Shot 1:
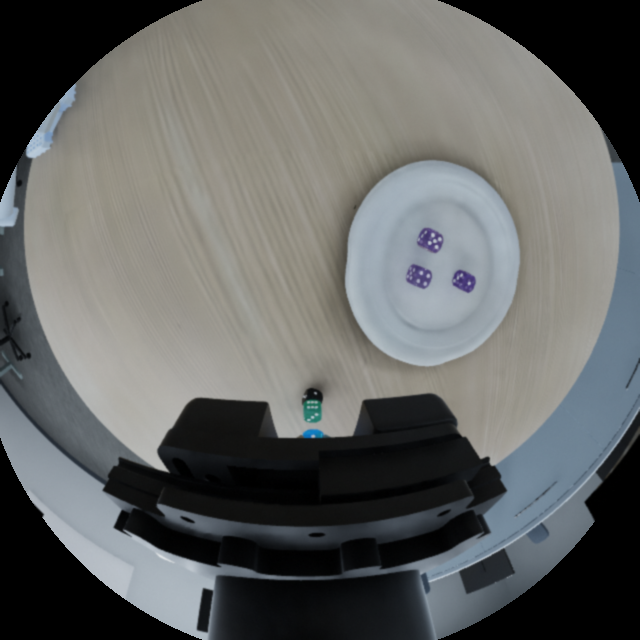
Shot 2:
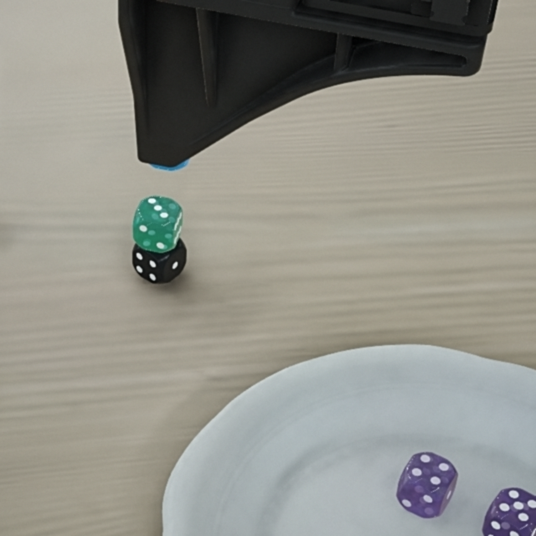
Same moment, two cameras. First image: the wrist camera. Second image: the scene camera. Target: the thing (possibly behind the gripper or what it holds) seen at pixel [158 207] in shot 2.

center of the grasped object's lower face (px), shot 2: [168, 158]
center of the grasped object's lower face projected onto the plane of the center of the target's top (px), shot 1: [312, 414]
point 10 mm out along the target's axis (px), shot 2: [158, 184]
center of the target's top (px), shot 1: [312, 417]
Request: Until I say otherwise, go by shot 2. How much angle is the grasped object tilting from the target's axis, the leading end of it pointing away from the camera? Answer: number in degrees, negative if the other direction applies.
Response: 0
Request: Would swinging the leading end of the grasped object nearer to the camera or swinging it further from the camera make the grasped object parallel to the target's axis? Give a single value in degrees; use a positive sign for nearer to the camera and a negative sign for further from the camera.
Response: 0
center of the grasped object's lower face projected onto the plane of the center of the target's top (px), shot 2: [167, 209]
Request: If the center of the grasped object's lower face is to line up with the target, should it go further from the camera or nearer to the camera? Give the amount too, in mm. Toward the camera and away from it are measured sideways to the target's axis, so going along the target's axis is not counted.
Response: 0.7 mm further
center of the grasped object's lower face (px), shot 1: [313, 435]
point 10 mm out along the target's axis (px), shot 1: [312, 426]
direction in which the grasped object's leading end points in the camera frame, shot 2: [-0.05, 0.74, 0.67]
